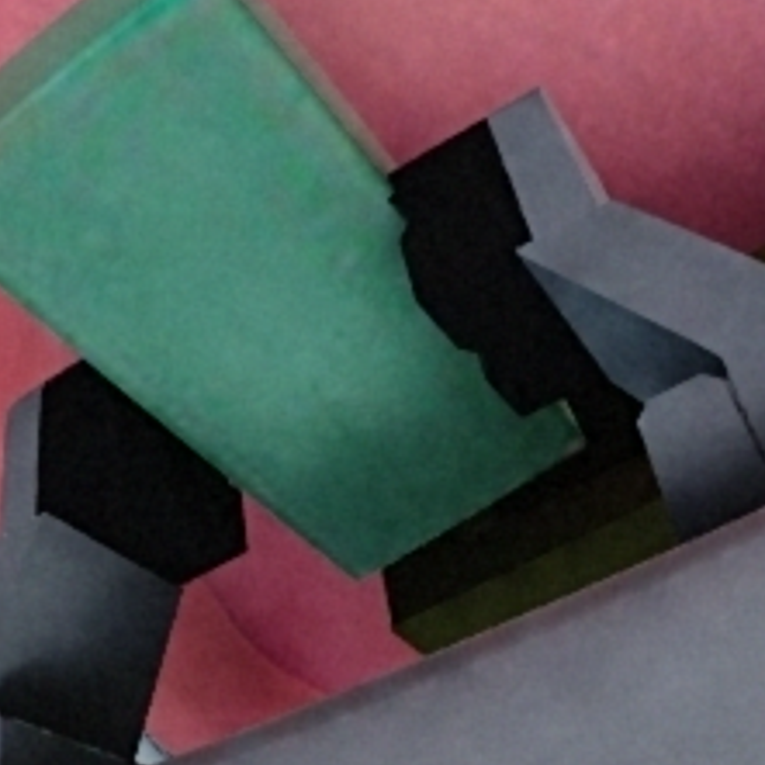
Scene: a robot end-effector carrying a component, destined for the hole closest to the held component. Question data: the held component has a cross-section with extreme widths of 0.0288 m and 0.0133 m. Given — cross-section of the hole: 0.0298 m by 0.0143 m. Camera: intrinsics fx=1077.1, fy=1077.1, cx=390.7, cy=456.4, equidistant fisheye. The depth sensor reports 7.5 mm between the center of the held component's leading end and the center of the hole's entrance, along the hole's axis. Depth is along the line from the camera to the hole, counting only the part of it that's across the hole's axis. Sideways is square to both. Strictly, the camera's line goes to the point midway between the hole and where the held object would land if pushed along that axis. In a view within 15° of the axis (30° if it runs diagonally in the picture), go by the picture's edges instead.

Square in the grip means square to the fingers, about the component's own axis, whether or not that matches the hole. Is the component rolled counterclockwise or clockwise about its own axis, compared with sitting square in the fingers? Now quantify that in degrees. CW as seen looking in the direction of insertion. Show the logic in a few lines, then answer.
Across its leading end, its midline runs from (345, 540) to (569, 405)
Square in the fingers, that would run from (343, 528) to (574, 416)
So it's rolled about 7° counterclockwise
=> counterclockwise, 7°
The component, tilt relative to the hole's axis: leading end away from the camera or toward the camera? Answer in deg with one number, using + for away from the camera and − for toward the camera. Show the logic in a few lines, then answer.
Leading end at (454, 475)
50 mm back along its center line: (146, 154)
If it were straight, that would be at (147, 156)
The difference has a component of 2.8 px away from the camera
At about 4.81 px/mm, that's 2.8 / 4.81 = 0.6 mm
Its back end leans asin(0.6 / 50) = 1° that way, so its leading end points toward the camera
=> -1
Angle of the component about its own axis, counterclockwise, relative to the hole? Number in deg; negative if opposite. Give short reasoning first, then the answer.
Across its leading end, its midline runs from (345, 540) to (569, 405)
Matched to the hole, that would run from (344, 531) to (573, 414)
So it's rolled about 5° counterclockwise
=> +5
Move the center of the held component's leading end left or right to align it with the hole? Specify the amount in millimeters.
right, 11.7 mm
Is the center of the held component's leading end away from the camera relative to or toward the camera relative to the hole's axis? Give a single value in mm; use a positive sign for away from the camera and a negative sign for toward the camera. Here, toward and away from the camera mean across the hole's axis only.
-0.6
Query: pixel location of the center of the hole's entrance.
(562, 437)
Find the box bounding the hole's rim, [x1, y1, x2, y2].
[438, 334, 702, 543]
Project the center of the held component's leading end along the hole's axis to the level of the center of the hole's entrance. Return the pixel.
(486, 508)
